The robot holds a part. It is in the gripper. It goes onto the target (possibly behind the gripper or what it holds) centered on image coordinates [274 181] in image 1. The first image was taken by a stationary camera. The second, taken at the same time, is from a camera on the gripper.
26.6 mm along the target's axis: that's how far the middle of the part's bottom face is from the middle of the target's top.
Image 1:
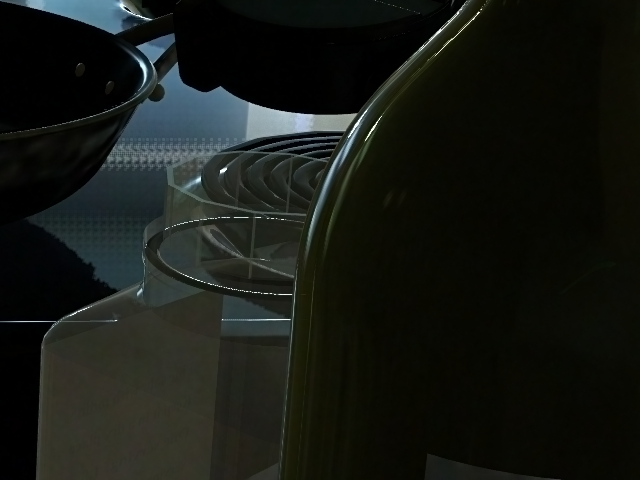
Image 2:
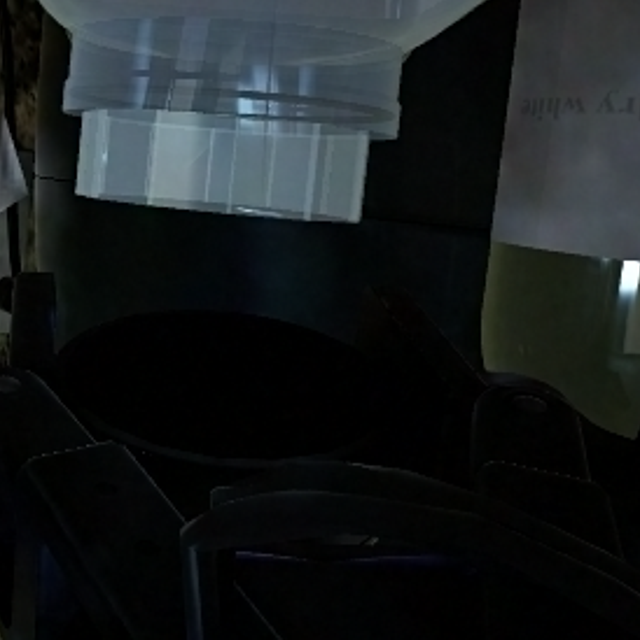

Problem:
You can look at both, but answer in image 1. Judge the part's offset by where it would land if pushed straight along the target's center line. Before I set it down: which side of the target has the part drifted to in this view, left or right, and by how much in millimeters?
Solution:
Right, 10.4 millimeters

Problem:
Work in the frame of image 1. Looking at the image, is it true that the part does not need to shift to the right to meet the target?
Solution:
Yes

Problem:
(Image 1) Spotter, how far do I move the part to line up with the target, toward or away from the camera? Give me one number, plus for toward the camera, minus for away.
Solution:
+9.5 mm

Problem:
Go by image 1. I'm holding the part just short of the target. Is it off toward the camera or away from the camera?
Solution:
It's off away from the camera.

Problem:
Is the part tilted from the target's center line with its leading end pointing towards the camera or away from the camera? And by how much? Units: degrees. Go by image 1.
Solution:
Away, 13°

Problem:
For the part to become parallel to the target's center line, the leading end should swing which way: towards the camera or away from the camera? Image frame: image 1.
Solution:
Towards

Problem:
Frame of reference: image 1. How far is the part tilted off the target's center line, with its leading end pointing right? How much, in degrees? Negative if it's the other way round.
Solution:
+6

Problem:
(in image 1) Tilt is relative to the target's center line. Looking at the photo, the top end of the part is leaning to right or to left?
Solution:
left
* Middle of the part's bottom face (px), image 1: [332, 59]
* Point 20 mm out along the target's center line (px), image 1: [282, 93]
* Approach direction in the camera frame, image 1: [-0.09, 0.95, 0.31]
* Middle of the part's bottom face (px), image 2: [221, 374]
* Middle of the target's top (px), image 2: [215, 206]
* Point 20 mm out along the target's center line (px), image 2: [204, 319]
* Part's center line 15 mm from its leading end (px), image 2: [214, 456]
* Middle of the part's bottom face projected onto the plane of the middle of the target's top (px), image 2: [238, 211]
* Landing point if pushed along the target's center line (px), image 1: [321, 173]
